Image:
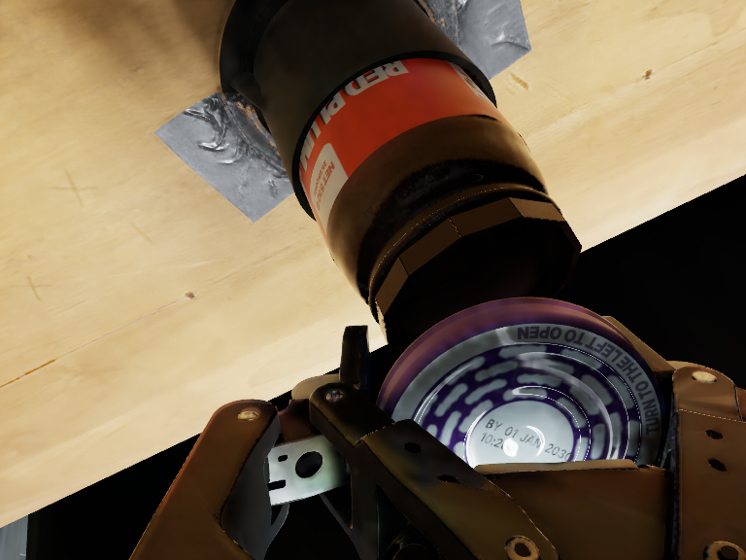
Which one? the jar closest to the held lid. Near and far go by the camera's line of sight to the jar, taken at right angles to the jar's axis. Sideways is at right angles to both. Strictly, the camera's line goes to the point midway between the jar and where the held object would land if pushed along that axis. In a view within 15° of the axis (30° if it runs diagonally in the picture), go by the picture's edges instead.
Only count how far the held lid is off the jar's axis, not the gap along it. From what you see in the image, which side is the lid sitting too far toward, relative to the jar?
The left
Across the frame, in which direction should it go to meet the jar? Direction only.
right
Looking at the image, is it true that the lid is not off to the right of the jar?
Yes
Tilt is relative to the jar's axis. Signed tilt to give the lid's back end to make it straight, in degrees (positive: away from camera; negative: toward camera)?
+35°
